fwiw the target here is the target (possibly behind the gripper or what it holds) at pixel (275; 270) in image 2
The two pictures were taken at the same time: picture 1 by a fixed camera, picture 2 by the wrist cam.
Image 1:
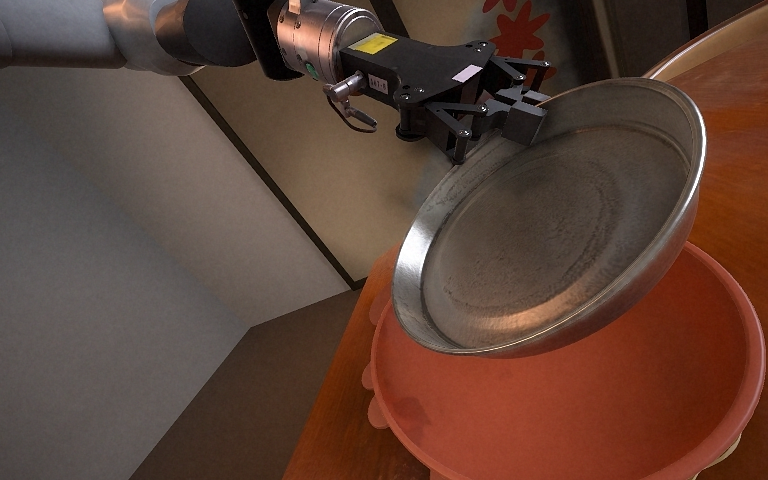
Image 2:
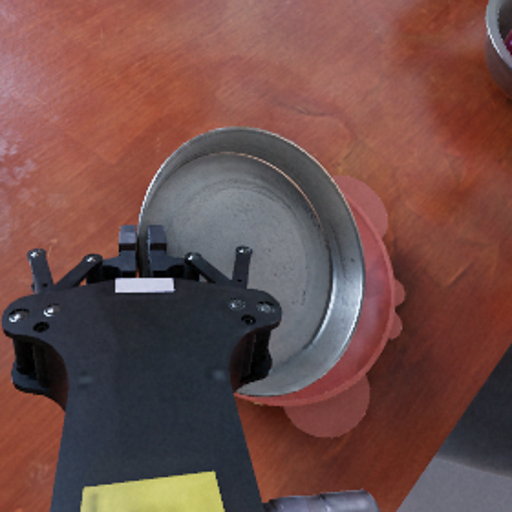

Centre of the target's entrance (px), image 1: (496, 300)
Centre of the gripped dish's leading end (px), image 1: (508, 232)
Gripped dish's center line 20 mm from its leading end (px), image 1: (482, 210)
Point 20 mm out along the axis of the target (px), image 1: (481, 272)
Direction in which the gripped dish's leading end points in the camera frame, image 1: [0.78, 0.54, 0.31]
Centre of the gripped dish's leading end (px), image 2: (244, 257)
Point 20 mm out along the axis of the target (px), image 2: (286, 261)
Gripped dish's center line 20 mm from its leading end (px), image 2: (264, 252)
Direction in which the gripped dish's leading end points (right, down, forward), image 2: [-0.41, 0.22, 0.89]
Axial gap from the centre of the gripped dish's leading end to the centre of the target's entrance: 25 mm
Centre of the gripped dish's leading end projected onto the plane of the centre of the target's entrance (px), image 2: (234, 268)
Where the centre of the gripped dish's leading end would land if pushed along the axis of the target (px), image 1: (524, 267)
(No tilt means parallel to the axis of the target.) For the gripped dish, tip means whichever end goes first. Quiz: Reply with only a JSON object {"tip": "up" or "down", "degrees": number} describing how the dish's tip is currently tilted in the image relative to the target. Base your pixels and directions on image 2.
{"tip": "up", "degrees": 7}
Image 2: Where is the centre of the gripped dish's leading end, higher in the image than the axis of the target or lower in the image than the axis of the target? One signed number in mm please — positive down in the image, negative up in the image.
0
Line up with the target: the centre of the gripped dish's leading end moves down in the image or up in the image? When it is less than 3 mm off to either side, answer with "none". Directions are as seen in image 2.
none
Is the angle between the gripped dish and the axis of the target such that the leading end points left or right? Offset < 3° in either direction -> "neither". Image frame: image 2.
Left
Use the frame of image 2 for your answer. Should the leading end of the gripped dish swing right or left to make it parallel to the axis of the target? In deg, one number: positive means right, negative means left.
18
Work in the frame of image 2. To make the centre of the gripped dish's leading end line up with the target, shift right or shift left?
Right
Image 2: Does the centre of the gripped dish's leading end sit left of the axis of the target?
Yes
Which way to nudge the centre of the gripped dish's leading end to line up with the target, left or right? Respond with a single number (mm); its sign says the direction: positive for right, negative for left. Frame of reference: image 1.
-20
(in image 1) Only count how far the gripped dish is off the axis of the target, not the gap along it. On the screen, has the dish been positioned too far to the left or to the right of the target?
It has been positioned too far to the right.
